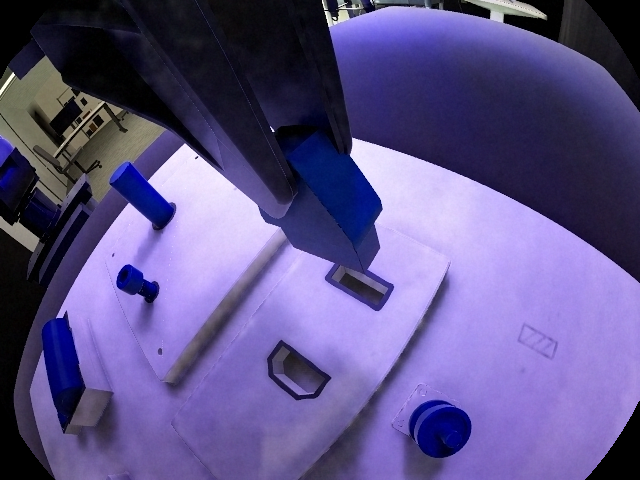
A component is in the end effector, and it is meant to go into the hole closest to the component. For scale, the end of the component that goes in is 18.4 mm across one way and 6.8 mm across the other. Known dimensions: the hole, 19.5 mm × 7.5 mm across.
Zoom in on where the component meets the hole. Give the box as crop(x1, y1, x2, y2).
crop(190, 110, 510, 430)
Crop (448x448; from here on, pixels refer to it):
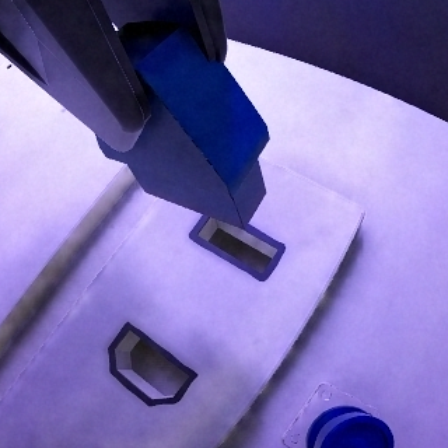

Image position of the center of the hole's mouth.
[236, 241]

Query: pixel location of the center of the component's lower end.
[201, 192]

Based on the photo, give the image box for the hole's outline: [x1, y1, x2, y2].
[196, 211, 279, 274]

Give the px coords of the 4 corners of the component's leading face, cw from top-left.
[168, 163], [267, 192], [244, 230], [144, 192]

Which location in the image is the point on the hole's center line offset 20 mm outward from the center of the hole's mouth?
[228, 205]

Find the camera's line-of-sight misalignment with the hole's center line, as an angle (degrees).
21°

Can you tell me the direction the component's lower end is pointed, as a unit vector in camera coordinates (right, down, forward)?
[0.32, 0.64, 0.70]

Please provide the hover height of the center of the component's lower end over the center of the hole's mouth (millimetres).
35 mm

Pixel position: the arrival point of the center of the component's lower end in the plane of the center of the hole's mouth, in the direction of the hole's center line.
[226, 261]

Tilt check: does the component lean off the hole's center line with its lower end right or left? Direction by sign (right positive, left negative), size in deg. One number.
4

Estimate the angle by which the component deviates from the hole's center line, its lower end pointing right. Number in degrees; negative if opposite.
4

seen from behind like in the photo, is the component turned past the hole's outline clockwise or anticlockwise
anticlockwise

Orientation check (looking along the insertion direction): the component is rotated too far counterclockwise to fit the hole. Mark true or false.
True

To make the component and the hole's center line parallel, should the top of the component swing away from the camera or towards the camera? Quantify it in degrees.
Towards, 12°

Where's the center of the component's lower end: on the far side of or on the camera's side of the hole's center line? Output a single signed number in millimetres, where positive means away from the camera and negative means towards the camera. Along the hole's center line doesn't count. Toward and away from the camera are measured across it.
-4

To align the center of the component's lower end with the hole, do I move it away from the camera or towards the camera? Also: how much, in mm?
Away, 4 mm

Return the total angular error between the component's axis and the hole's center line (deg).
13°
